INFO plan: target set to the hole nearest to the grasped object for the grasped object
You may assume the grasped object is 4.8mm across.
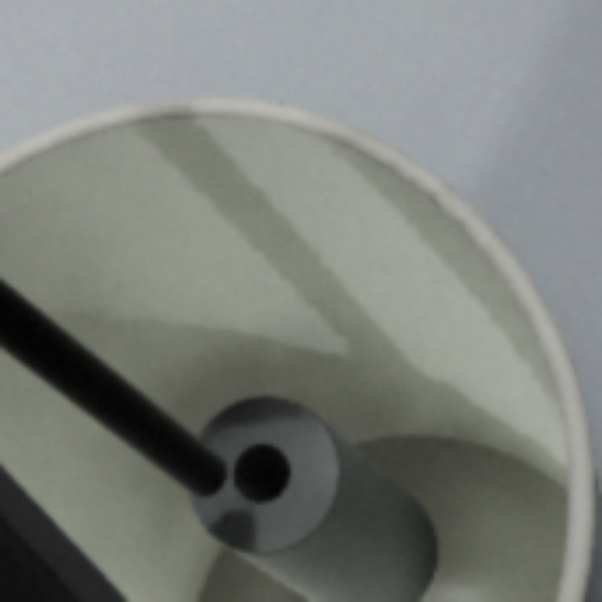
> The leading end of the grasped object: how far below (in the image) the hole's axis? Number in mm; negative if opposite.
2.5
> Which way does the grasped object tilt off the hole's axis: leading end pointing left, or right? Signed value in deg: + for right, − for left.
2
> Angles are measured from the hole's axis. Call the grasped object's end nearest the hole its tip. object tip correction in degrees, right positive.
-2
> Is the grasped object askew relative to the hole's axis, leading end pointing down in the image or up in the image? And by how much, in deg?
4° down
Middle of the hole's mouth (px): (261, 473)
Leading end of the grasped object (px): (204, 473)
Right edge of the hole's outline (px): (290, 468)
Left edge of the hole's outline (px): (233, 477)
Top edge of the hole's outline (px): (258, 444)
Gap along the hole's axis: 10.9 mm
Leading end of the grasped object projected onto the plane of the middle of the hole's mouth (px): (242, 500)
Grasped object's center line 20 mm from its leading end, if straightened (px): (126, 418)
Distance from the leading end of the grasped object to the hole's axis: 3.4 mm
